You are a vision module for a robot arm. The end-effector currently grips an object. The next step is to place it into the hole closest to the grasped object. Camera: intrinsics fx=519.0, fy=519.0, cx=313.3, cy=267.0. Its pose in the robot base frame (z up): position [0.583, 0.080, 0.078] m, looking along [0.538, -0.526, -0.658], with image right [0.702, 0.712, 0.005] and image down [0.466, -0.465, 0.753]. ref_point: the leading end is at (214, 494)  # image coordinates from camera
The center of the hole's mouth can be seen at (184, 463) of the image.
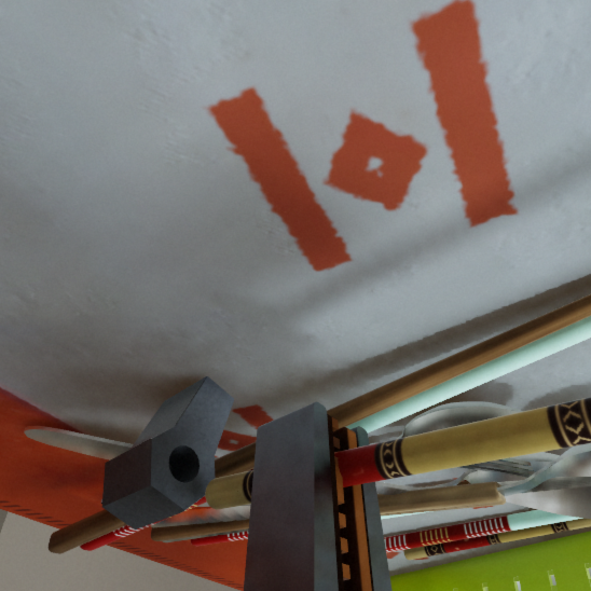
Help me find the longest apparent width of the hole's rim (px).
37
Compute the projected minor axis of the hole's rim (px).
30
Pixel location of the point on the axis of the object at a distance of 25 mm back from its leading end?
(297, 477)
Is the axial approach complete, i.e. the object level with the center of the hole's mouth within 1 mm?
no
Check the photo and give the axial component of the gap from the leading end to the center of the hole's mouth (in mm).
4.5
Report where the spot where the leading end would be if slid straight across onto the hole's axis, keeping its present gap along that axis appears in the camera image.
(195, 458)
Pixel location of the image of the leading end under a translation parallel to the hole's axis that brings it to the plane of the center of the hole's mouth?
(202, 498)
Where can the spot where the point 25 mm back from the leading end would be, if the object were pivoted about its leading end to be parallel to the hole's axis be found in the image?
(289, 465)
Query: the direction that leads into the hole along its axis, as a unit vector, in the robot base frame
[0.00, -1.00, 0.00]
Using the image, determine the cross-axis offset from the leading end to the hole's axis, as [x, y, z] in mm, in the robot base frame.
[-6.4, 0.0, -6.5]
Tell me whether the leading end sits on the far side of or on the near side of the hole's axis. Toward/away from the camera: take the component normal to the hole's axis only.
far side
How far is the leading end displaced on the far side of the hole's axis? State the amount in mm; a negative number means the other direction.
+2.0
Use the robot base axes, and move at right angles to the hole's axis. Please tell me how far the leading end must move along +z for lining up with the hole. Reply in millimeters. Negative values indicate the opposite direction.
-6.5
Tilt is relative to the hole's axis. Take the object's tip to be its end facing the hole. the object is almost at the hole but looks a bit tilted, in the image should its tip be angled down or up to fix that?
its tip should be angled down.
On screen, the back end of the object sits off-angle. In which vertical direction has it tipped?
Down
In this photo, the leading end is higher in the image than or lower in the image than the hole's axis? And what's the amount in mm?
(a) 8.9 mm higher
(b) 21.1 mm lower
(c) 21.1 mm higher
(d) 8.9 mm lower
d
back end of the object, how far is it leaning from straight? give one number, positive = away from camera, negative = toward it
+3°
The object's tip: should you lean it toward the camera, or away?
away
